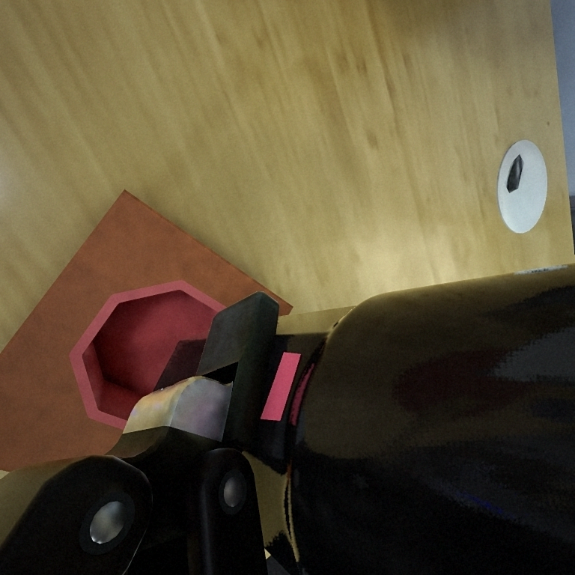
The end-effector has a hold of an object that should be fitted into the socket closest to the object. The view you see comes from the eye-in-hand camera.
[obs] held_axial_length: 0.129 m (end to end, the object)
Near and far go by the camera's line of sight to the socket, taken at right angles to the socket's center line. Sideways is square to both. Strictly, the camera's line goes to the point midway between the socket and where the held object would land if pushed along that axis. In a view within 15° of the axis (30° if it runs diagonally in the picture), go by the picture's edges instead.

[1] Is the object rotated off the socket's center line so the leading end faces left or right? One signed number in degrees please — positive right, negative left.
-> -20

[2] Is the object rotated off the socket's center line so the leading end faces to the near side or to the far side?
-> far side

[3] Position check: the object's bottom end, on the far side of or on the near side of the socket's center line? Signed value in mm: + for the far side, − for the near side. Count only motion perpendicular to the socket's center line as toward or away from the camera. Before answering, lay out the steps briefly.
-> Leading end at [216, 389], socket at [166, 359]
Gap along the axis ≈ 16.0 mm
Pushed straight in, it lands at [207, 375]
Its miss has a component of 33.5 px to the far side
Scale that way ≈ 2.06 px/mm
Offset = 33.5 / 2.06 = 16.3 mm
Answer: +16.3

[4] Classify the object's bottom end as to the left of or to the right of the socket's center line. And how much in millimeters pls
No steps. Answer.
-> 12.5 mm right

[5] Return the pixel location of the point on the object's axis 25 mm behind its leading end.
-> [252, 399]

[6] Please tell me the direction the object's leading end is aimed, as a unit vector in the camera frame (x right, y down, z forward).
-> [-0.69, 0.08, 0.72]

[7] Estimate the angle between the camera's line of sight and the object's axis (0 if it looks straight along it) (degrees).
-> 33
